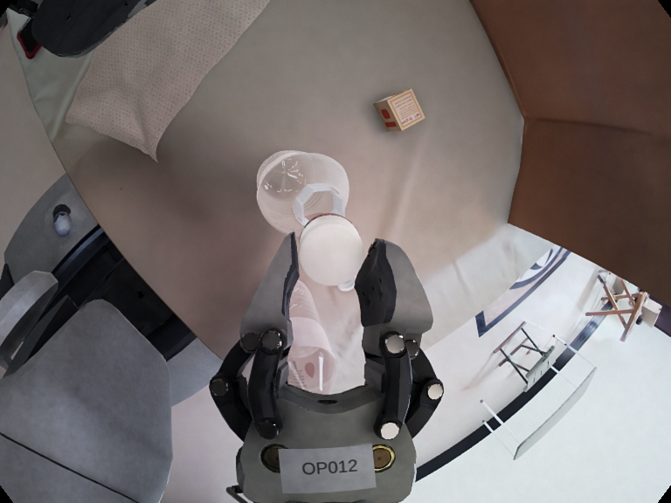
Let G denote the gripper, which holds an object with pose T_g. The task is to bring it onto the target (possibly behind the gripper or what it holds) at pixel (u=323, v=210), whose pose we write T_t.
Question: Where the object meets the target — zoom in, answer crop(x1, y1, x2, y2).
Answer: crop(240, 150, 410, 320)
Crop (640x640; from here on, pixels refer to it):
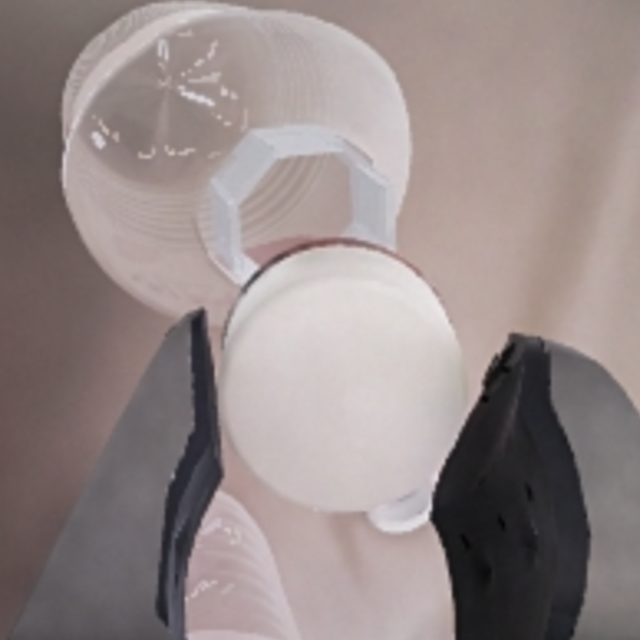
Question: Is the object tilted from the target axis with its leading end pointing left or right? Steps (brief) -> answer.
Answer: Leading end at (338, 353)
20 mm back along its center line: (341, 394)
If it were straight, that would be at (382, 408)
The difference has a component of 39.3 px left
At about 7.99 px/mm, that's 39.3 / 7.99 = 4.9 mm
Its back end leans asin(4.9 / 20) = 14° that way, so its leading end points right
=> Right
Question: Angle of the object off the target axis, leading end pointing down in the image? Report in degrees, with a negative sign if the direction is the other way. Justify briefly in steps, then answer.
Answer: Leading end at (338, 353)
20 mm back along its center line: (341, 394)
If it were straight, that would be at (382, 408)
The difference has a component of 16.4 px up in the image
At about 7.63 px/mm, that's 16.4 / 7.63 = 2.1 mm
Its back end leans asin(2.1 / 20) = 6° that way, so its leading end points down in the image
=> 6
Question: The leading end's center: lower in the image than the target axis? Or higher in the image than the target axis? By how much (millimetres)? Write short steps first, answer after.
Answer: Leading end at (338, 353), target at (314, 227)
Gap along the axis ≈ 10.3 mm
Pushed straight on, it lands at (319, 330)
Its miss has a component of 103.5 px down in the image
Scale that way ≈ 6.64 px/mm
Offset = 103.5 / 6.64 = 15.6 mm
=> Lower, 15.6 mm
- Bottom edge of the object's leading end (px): (339, 463)
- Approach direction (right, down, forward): [-0.29, -0.36, 0.89]
